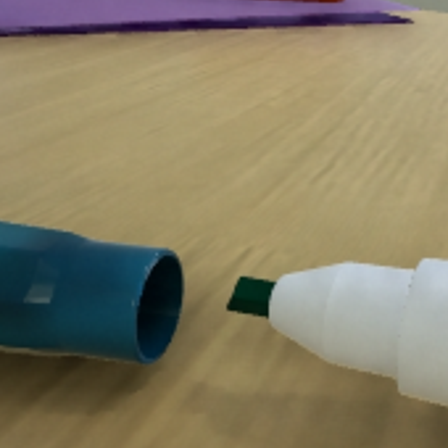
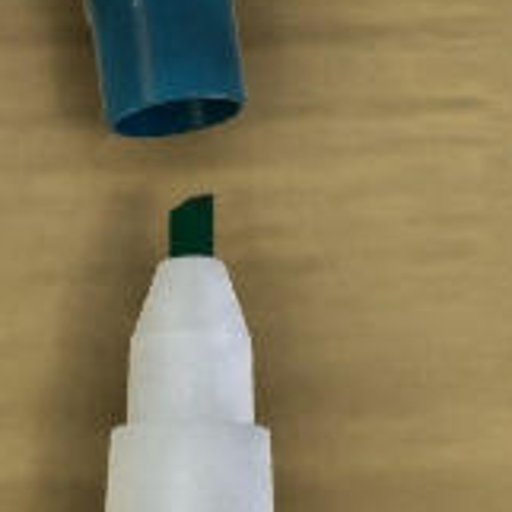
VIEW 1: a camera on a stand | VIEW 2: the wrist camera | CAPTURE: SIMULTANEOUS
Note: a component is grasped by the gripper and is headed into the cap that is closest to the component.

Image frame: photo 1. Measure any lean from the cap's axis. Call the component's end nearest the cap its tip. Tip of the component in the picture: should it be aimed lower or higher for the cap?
lower
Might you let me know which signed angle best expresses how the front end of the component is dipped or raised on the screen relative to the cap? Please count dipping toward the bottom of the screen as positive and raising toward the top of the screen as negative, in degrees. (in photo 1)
-3°
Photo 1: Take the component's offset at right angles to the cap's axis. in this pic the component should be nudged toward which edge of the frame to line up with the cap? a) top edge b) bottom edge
b
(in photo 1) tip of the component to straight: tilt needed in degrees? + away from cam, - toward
-9°
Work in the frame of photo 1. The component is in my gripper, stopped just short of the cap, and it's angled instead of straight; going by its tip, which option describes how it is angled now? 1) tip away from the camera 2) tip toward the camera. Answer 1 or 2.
1
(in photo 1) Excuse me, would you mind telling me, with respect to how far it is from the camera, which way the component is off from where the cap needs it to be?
Too near the camera
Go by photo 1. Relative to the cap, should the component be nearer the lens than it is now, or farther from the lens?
Farther
